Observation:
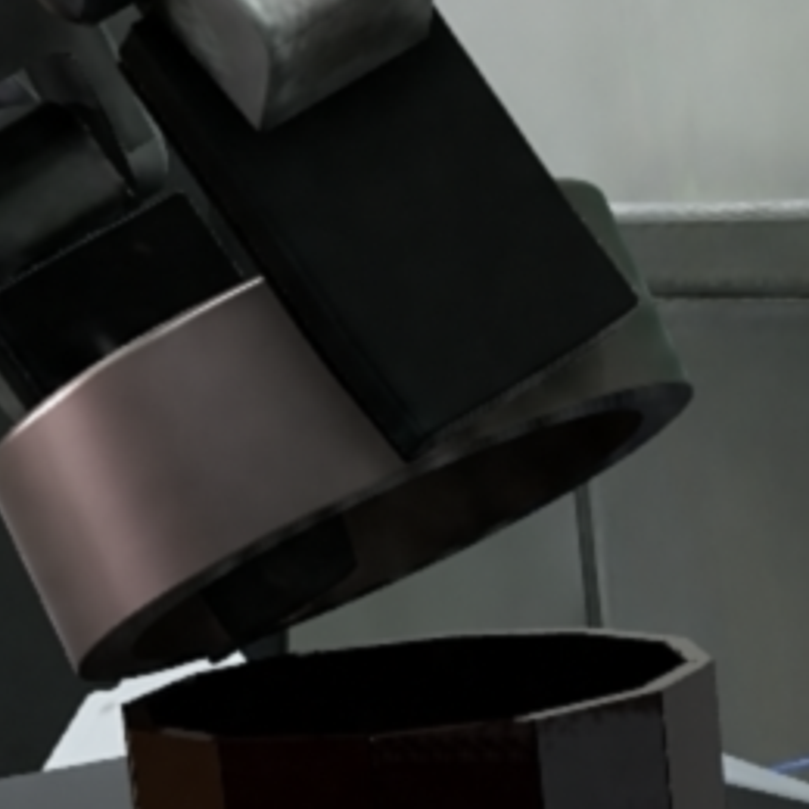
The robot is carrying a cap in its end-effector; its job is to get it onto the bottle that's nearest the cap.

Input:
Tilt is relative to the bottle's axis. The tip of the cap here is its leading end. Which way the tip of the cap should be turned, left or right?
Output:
It should be turned to the left.
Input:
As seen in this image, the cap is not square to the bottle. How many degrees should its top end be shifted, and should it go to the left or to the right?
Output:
19 degrees, to the right
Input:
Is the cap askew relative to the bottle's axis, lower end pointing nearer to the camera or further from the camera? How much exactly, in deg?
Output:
16° nearer
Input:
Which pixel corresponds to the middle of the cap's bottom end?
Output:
(388, 536)
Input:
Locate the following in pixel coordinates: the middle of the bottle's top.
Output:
(415, 680)
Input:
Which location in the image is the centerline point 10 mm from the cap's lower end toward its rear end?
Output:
(335, 424)
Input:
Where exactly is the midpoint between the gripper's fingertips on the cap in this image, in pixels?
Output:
(435, 527)
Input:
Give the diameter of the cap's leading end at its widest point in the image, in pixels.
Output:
679
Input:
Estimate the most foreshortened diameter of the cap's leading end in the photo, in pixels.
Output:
97
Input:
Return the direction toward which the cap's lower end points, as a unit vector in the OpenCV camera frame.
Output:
[0.42, 0.90, -0.06]
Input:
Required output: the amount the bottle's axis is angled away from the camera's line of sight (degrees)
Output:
81
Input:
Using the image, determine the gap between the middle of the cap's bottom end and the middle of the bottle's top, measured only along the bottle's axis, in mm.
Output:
11.9
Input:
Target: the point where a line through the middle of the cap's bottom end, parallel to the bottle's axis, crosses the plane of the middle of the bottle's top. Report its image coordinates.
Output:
(403, 681)
